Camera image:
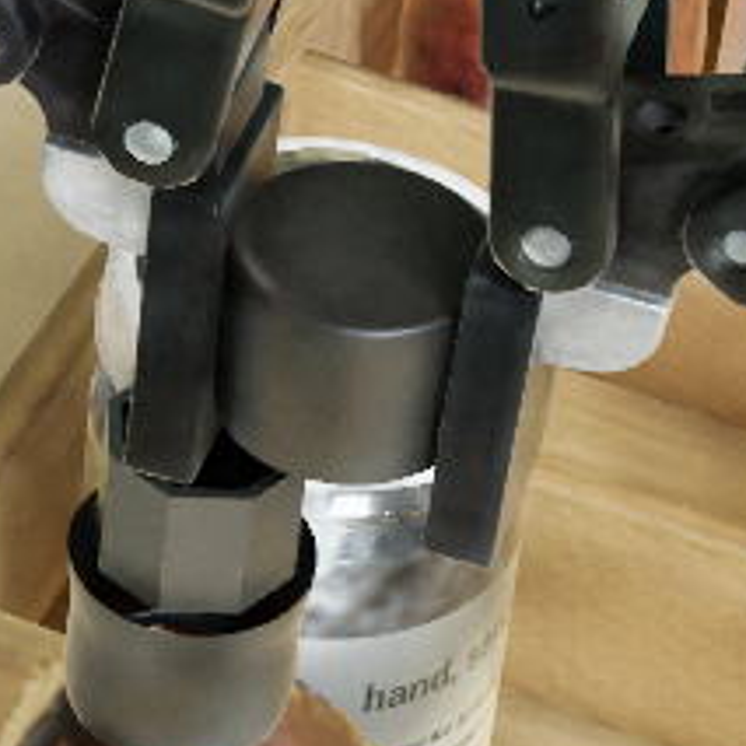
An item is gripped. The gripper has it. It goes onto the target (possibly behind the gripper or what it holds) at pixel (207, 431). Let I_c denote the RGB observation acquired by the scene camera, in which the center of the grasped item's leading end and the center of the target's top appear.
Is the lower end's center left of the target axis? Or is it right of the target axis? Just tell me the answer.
right

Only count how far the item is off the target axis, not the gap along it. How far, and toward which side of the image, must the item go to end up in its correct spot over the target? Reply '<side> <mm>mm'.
left 13.0mm

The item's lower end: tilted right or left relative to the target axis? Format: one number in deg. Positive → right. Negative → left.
0

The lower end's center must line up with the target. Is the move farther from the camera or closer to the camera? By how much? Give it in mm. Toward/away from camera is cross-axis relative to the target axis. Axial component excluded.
farther, 2.2 mm

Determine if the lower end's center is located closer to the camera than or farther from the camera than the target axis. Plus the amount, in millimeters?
closer, 2.2 mm

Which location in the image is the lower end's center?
(342, 398)

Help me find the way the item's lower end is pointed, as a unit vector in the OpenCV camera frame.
[-0.08, 0.77, 0.63]

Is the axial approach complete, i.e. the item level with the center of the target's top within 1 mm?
no

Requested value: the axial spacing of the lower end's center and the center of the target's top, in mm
8.4 mm

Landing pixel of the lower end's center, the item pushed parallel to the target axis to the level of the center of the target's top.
(334, 460)

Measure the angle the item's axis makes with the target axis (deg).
0°
